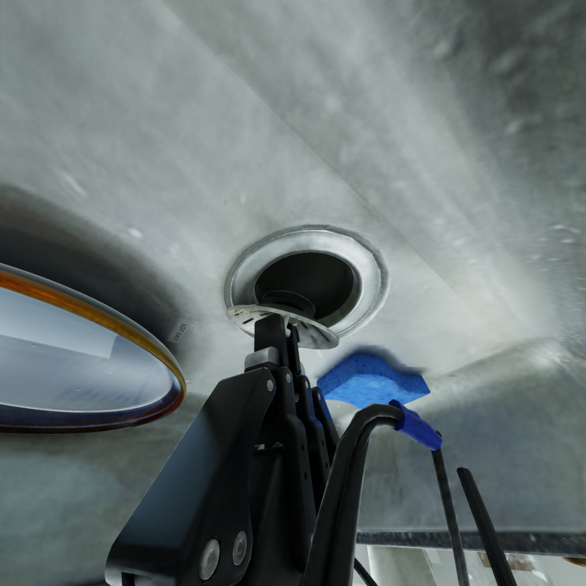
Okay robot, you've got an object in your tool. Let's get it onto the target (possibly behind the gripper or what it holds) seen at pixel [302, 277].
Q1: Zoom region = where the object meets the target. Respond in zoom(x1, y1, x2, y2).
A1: zoom(190, 170, 390, 370)
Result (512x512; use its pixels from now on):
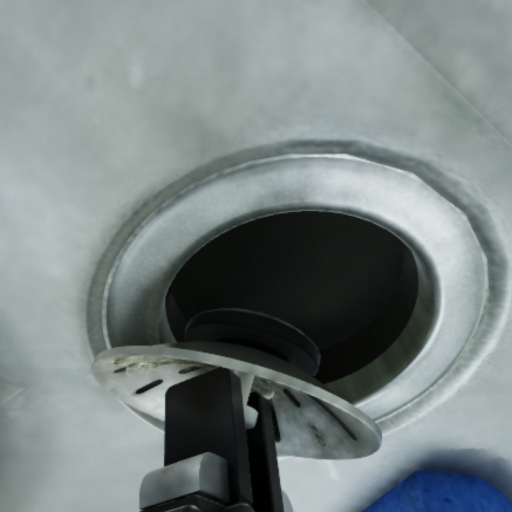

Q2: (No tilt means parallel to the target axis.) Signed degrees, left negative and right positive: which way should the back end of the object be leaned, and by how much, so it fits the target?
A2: +20°

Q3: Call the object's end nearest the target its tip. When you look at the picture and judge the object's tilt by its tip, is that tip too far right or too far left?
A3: The tip is too far right.

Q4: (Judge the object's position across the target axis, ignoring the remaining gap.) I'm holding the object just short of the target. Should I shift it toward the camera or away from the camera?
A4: I should shift it away from the camera.

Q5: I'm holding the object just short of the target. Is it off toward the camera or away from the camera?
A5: It's off toward the camera.

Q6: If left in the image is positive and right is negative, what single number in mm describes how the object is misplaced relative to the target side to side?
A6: +12.9 mm

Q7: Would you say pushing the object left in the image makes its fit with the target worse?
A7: Yes

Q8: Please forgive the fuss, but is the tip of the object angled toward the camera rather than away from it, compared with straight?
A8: Yes

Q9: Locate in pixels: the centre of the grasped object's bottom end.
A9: [255, 335]

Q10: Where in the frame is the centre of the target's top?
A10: [286, 276]

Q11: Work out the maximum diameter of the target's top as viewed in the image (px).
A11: 235 px

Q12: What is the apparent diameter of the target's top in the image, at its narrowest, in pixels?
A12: 188 px

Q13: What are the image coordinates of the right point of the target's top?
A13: [402, 260]

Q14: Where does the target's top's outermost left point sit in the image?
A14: [172, 292]

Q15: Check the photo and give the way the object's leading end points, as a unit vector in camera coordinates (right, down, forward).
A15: [0.24, -0.87, 0.43]

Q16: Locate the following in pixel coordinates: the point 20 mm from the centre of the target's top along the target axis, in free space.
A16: [293, 313]

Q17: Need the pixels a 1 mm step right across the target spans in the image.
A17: 2.8

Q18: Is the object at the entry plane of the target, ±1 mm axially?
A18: no

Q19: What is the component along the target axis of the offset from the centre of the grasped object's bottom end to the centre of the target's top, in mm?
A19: 30.4 mm

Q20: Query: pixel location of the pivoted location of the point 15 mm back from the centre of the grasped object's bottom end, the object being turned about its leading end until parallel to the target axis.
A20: [258, 371]

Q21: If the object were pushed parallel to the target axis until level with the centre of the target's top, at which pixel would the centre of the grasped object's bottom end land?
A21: [250, 276]

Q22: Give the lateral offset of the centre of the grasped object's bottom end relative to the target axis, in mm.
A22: 13.1 mm
